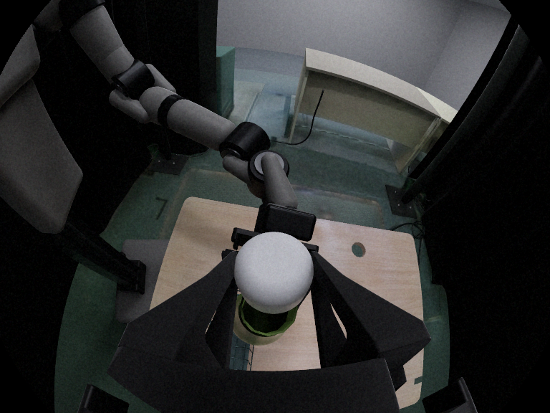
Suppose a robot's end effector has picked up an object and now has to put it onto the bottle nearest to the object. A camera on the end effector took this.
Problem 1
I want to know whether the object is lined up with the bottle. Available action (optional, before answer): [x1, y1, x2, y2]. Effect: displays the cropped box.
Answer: [190, 200, 360, 370]
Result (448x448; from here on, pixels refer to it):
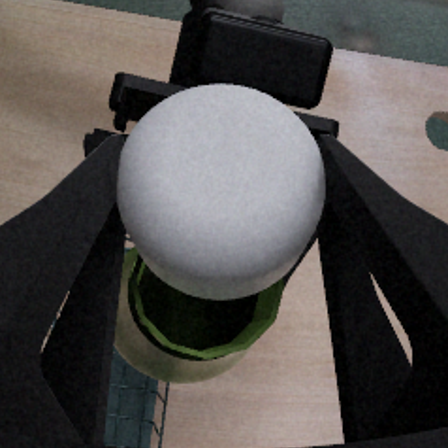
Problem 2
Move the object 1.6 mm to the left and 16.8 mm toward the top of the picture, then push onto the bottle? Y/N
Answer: No. That move goes the wrong way. Tilt the object's back end 7 degrees to the right and 5 degrees toward the bottom of the picture, pivoting on its leading end. Move the object 1.6 mm to the left and 16.8 mm toward the bottom of the picture. Then guide it straight on.
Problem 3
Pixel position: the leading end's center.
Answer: x=220, y=210
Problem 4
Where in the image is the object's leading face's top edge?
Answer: x=220, y=128
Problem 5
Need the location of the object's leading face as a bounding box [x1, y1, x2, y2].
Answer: [128, 128, 311, 300]
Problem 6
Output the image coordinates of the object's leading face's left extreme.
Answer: x=128, y=208
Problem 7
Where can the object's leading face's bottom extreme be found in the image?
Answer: x=220, y=300
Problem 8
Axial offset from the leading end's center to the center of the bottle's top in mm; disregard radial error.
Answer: Hard to tell from nearly end-on: probably 0 to 12 mm. A look from the side would help.
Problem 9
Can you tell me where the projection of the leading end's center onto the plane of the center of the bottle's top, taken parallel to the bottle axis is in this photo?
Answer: x=215, y=217
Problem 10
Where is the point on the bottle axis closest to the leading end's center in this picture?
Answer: x=213, y=280
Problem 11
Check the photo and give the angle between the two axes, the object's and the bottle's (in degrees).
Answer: 8
